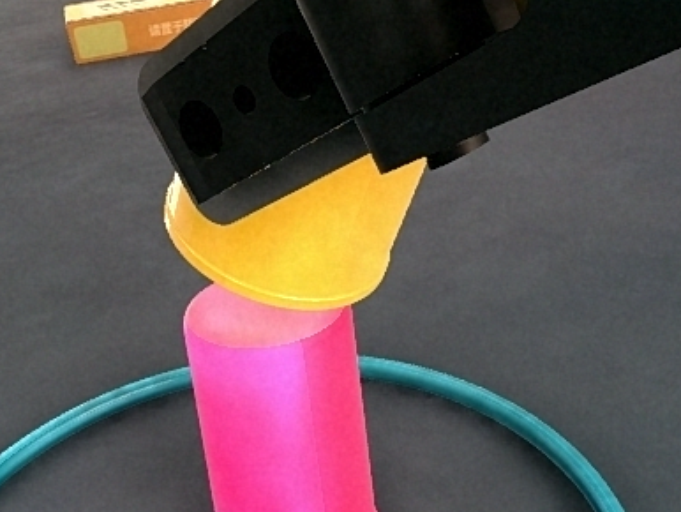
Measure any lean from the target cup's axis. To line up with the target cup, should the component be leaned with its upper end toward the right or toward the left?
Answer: Its upper end should be leaned toward the left.

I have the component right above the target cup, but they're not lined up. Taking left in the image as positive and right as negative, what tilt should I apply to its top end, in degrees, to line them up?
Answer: 20°

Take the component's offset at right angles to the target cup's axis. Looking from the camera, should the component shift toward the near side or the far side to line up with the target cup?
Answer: Near side

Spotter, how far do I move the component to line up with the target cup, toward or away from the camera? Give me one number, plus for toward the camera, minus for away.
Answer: +4 mm

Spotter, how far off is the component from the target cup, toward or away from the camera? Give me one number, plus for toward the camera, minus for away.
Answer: -4 mm

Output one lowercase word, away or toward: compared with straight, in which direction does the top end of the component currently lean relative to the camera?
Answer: toward

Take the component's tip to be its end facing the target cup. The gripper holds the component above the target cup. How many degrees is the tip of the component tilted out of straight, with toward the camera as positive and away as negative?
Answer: -13°

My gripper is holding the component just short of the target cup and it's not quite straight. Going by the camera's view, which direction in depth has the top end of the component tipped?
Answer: Toward the camera

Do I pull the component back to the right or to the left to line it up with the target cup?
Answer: left
